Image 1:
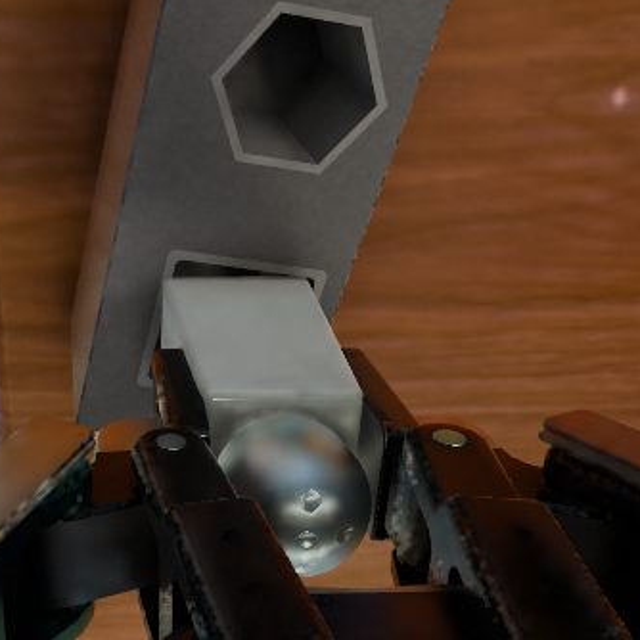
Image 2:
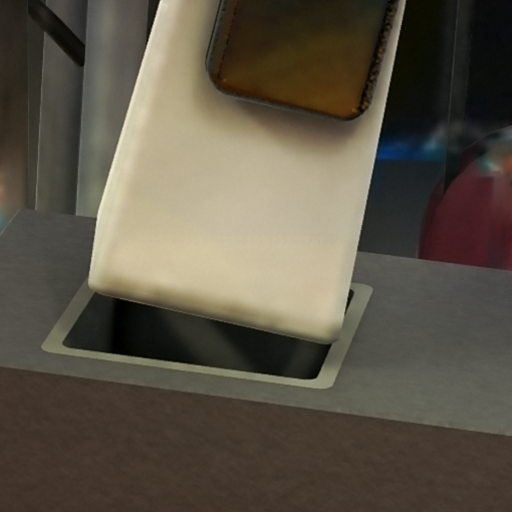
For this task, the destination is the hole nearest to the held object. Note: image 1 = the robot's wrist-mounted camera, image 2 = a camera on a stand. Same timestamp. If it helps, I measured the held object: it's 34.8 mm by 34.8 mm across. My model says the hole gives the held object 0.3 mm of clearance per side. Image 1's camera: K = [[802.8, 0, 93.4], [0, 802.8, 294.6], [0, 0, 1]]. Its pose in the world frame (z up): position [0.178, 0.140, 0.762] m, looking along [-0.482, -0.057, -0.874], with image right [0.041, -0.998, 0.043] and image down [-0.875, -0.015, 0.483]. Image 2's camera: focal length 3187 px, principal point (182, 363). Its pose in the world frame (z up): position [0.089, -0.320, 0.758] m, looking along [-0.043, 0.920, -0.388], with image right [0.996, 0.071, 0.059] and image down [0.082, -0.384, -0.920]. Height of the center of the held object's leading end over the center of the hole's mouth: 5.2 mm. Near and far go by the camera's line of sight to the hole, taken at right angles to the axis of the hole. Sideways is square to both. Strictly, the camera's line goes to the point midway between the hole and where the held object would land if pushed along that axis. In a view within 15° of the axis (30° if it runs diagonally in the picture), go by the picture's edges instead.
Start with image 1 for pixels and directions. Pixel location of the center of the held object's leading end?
(231, 342)

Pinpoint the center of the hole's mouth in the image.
(229, 330)

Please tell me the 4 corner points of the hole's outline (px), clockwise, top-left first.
(176, 259), (316, 278), (276, 395), (146, 379)

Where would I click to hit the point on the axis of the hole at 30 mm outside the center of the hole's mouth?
(255, 401)

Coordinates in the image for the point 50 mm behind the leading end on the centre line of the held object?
(270, 445)

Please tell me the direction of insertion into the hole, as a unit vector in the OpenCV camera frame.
[-0.04, -0.48, 0.87]

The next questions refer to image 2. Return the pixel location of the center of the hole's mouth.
(212, 317)

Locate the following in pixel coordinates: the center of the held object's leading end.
(213, 281)

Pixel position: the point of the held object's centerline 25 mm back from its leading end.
(254, 112)

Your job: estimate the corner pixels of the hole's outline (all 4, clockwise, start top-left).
(117, 258), (356, 289), (315, 381), (59, 346)

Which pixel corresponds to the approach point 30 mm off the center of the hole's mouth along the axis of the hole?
(225, 113)

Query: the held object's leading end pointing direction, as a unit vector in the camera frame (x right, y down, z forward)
[-0.22, 0.92, 0.33]

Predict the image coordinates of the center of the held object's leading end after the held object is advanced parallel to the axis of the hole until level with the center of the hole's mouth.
(210, 315)

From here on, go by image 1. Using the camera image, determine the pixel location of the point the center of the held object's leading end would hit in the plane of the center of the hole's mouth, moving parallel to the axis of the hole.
(227, 331)

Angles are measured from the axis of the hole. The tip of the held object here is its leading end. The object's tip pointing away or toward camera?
away

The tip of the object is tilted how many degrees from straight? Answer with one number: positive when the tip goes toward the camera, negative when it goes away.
-10°

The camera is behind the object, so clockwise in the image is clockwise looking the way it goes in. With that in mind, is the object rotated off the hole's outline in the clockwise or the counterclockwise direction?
It's rotated off in the counterclockwise direction.

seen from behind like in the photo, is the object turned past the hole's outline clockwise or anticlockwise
anticlockwise
